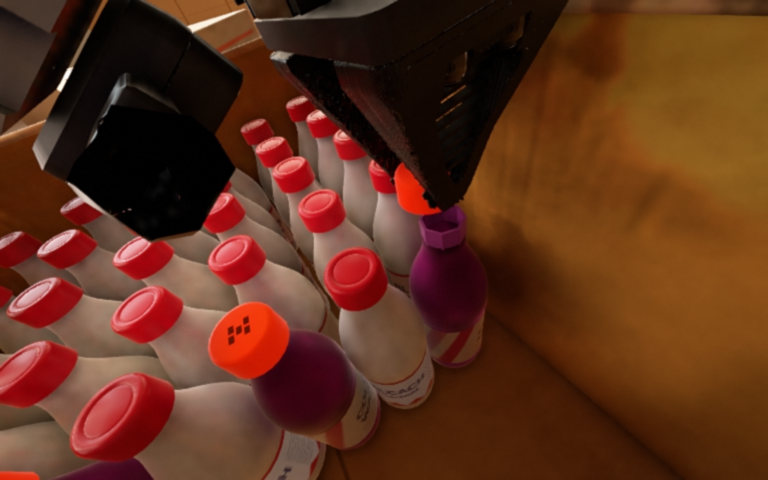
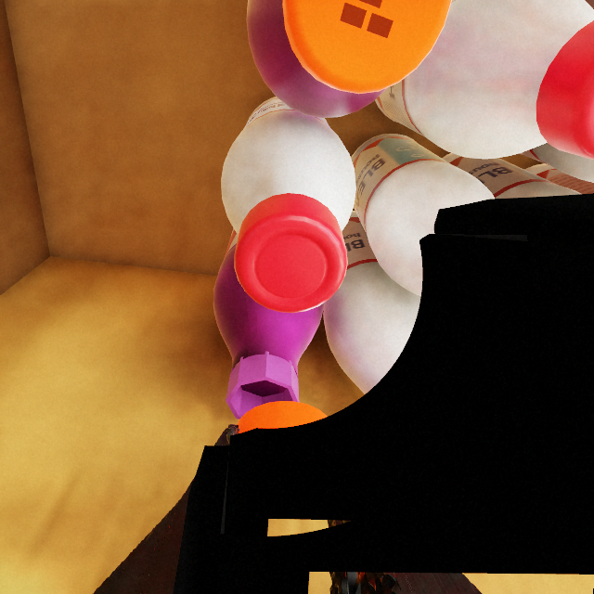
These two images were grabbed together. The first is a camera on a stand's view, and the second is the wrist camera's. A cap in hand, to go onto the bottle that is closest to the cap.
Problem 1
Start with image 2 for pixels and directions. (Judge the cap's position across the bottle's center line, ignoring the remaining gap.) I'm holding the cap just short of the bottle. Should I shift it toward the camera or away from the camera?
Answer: I should shift it away from the camera.

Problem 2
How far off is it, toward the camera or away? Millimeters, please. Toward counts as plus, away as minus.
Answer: +1.8 mm

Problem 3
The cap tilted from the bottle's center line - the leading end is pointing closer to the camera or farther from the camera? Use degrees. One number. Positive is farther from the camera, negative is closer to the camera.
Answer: -0.6
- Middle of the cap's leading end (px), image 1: (427, 194)
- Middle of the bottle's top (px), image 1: (442, 217)
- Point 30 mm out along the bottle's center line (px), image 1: (438, 169)
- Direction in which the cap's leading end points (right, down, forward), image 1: [0.20, 0.67, 0.71]
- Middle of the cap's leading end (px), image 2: (284, 433)
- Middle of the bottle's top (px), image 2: (262, 402)
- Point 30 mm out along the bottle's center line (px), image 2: (257, 490)
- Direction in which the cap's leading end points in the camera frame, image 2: [-0.02, -0.56, 0.83]
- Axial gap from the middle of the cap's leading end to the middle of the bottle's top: 1.34 cm
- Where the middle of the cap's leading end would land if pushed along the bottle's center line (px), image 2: (284, 399)
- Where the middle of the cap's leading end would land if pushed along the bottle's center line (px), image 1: (429, 214)

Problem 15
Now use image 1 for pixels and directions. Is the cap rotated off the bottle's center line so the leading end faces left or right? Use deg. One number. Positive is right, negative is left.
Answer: -0.7
